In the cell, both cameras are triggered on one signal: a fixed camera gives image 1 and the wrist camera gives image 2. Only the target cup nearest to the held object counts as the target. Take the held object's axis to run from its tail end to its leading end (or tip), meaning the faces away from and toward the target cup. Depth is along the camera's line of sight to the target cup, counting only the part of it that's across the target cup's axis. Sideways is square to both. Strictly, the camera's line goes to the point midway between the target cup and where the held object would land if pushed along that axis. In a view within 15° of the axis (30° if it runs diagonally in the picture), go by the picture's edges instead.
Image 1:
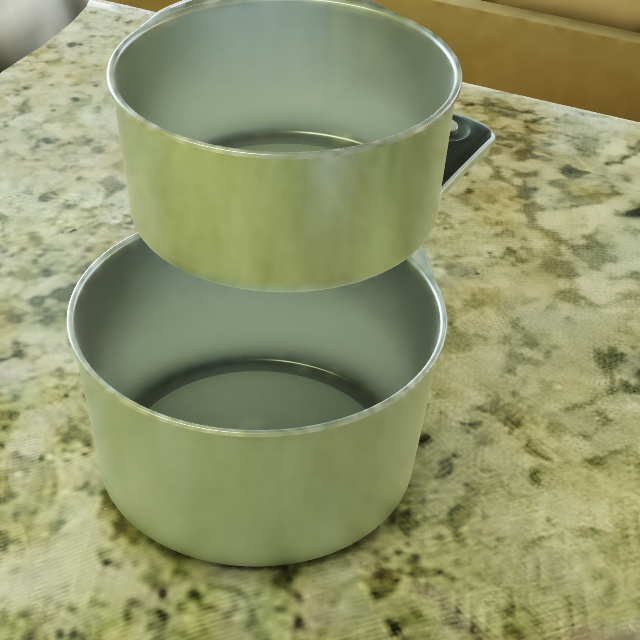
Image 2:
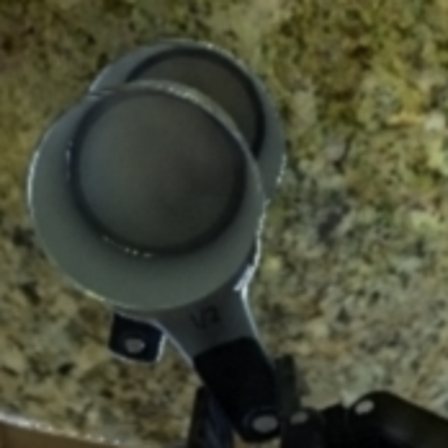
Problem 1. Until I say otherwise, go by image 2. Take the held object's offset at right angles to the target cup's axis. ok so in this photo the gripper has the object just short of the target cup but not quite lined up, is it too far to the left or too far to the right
too far to the left

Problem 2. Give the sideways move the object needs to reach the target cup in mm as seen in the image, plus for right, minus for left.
+3.7 mm

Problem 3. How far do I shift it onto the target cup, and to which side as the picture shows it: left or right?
3.7 mm to the right

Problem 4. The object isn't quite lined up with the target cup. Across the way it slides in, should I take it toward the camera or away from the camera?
toward

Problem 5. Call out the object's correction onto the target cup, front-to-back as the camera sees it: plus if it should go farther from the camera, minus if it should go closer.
-4.3 mm

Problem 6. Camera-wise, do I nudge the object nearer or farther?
nearer
